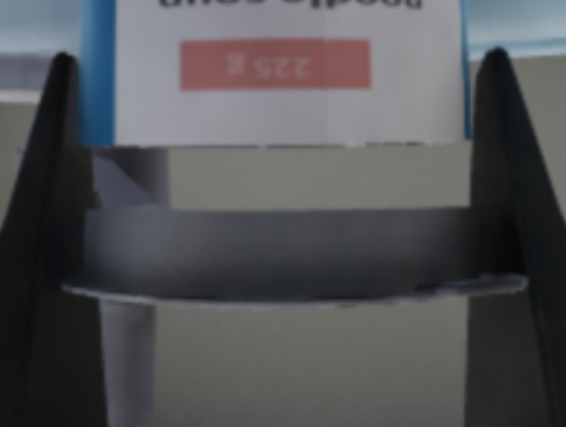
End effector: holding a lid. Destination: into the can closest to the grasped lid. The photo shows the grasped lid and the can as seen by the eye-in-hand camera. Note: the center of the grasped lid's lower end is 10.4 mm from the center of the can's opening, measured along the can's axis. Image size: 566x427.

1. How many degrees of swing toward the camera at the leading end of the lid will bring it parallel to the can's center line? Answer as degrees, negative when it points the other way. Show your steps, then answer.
If it were straight, the lid would be seen about 94° from end-on
It's seen about 89° from end-on
Its rear end leans 94 - 89 = 5° toward the camera, so its leading end points away from the camera
Answer: 5
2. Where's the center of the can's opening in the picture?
[274, 146]
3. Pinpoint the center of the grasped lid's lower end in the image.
[281, 213]
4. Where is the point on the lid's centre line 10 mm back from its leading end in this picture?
[282, 277]
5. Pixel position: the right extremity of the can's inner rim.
[462, 141]
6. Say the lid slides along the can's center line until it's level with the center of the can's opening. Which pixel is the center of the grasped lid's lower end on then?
[280, 146]
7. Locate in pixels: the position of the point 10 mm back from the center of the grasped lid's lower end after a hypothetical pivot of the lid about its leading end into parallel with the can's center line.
[282, 277]
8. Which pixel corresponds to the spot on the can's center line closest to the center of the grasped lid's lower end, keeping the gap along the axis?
[275, 211]
